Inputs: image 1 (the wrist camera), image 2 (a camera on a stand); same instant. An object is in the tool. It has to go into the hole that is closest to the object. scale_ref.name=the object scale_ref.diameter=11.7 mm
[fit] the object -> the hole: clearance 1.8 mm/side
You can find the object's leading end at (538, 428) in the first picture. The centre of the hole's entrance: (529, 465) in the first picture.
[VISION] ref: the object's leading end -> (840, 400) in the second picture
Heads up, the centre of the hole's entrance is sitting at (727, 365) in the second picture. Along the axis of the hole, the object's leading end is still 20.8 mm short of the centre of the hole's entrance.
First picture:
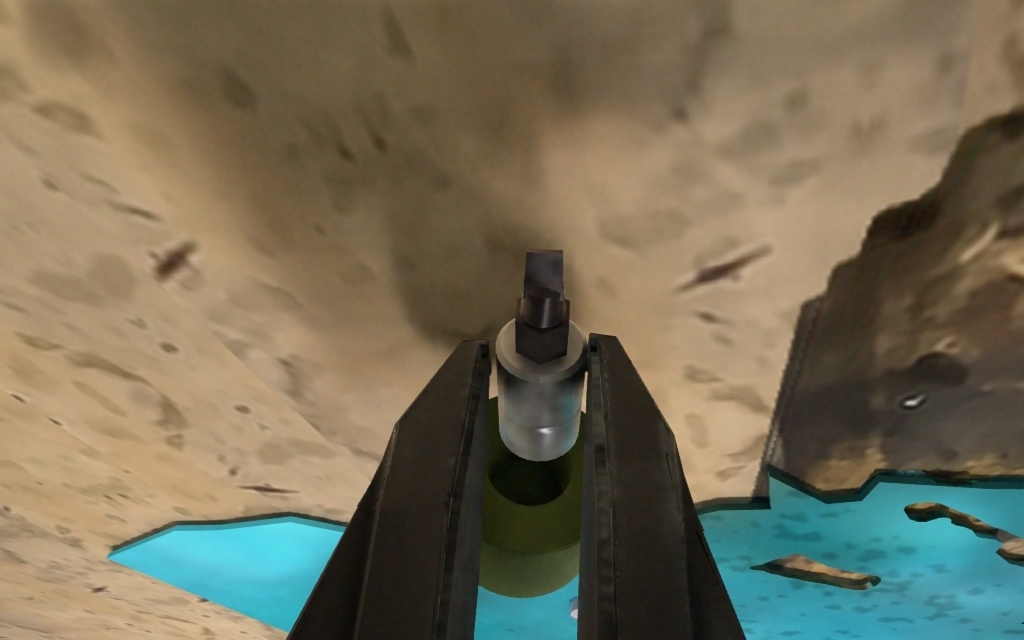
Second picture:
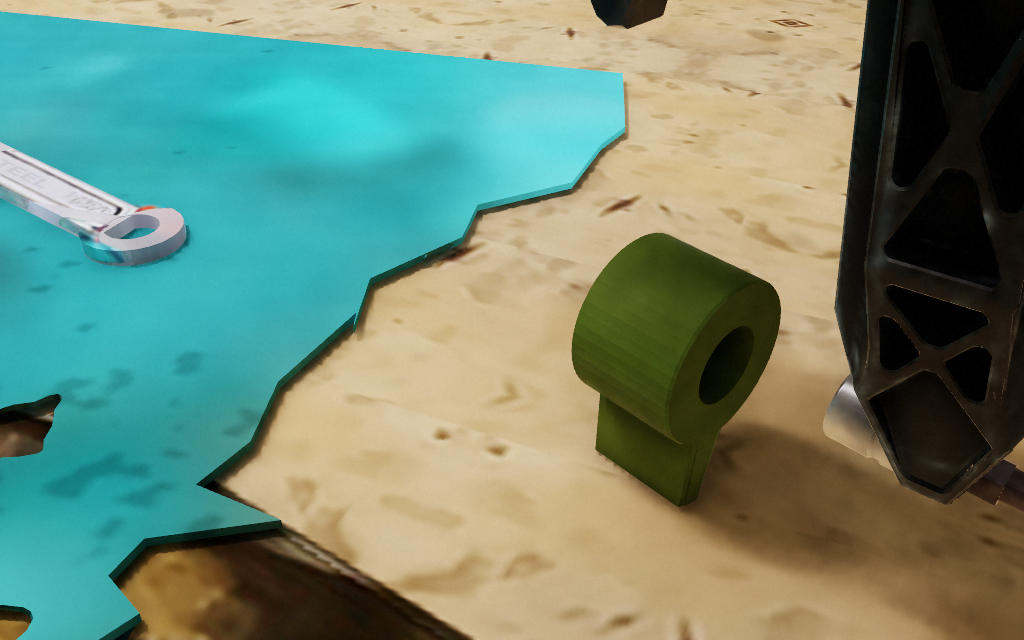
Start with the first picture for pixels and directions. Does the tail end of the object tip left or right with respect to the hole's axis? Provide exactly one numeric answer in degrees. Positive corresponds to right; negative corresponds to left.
-5
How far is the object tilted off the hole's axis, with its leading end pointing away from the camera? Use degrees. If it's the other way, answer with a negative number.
-1
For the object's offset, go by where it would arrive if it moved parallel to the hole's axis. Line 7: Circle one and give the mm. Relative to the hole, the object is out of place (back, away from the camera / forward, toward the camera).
Forward, toward the camera, 5.1 mm
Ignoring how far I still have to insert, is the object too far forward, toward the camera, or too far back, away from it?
It's too far forward.
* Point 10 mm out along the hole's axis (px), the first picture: (534, 436)
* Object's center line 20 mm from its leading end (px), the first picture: (541, 340)
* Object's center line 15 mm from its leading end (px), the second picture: (934, 448)
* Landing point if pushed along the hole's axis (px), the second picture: (731, 341)
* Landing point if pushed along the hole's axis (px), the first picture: (527, 491)
